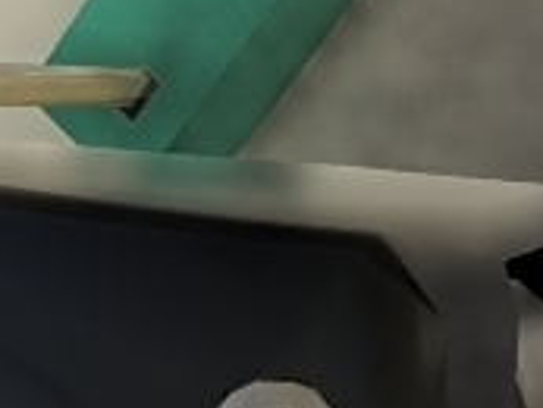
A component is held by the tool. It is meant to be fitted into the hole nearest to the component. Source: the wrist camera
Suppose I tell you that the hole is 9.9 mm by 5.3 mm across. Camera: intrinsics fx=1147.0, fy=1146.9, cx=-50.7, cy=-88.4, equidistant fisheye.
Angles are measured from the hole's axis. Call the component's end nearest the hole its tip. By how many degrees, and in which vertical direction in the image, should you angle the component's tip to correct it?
5° up

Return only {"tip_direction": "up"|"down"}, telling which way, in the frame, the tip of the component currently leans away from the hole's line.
{"tip_direction": "down"}

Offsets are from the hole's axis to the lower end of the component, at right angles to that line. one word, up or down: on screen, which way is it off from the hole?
up

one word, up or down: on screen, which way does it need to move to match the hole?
down

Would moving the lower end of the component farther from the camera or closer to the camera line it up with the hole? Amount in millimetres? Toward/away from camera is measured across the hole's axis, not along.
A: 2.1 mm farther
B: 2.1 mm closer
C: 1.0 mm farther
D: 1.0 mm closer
A

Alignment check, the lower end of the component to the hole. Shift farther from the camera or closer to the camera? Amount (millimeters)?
2.1 mm farther

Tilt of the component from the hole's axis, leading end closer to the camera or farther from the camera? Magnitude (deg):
4° closer

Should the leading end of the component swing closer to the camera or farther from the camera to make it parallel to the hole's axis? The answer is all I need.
Farther
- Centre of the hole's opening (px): (137, 94)
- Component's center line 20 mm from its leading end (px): (70, 87)
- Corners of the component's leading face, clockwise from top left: (141, 68), (150, 77), (129, 107), (120, 97)
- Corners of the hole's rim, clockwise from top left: (141, 66), (160, 84), (132, 123), (113, 105)
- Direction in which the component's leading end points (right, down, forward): [0.68, 0.12, 0.72]
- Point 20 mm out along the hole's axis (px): (81, 103)
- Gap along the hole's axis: 4.0 mm
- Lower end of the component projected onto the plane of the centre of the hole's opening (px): (145, 86)
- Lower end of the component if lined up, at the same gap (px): (126, 96)
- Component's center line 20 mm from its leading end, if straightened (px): (78, 96)
